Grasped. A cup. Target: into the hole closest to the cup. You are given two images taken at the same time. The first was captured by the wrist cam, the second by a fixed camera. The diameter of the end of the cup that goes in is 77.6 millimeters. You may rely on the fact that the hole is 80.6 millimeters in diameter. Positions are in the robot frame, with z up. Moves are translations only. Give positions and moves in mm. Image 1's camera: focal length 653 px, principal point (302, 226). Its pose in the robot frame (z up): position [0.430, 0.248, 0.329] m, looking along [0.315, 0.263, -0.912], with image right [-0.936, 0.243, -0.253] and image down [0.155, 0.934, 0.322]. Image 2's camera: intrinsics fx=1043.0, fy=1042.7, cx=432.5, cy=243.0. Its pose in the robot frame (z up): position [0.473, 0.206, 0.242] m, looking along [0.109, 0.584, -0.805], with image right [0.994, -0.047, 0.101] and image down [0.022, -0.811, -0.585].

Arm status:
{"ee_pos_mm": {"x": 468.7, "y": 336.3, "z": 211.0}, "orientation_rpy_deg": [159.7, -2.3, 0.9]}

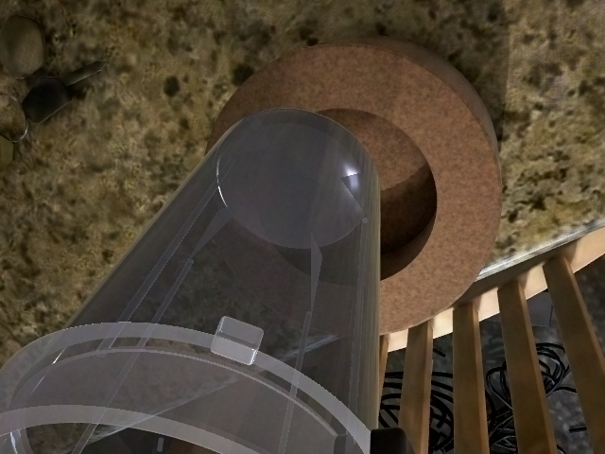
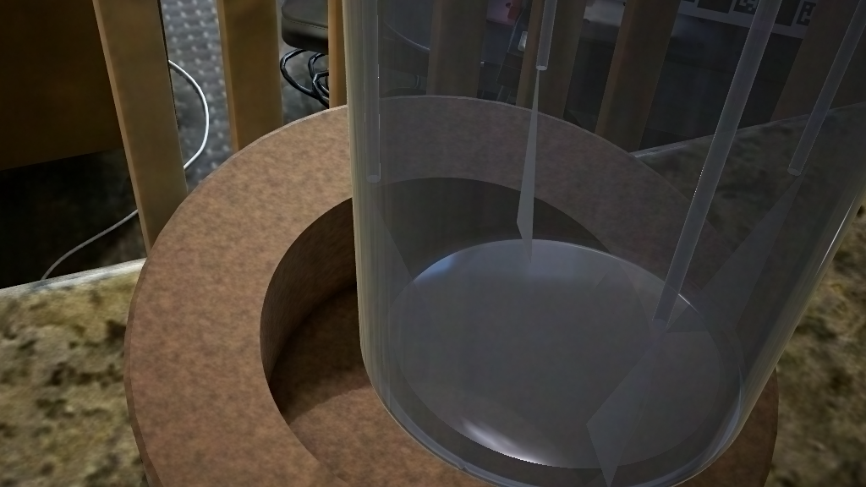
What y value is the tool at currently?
336.3 mm

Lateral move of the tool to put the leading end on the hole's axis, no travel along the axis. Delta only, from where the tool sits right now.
{"x": -15.0, "y": 13.9, "z": 0.0}
